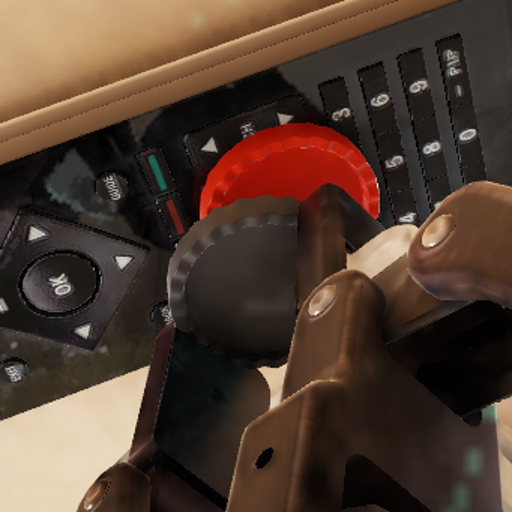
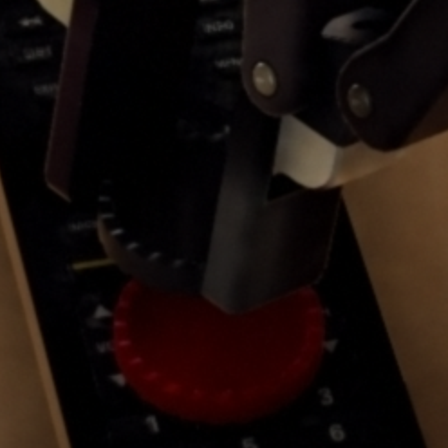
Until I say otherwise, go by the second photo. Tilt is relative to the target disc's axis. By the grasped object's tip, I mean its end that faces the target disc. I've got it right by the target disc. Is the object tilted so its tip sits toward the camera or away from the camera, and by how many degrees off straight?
Tip toward the camera, 7°
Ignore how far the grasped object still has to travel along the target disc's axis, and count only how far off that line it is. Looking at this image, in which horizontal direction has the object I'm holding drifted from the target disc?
To the left.
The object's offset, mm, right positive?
-3 mm
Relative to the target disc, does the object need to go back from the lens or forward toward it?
Forward toward the lens, 9 mm.
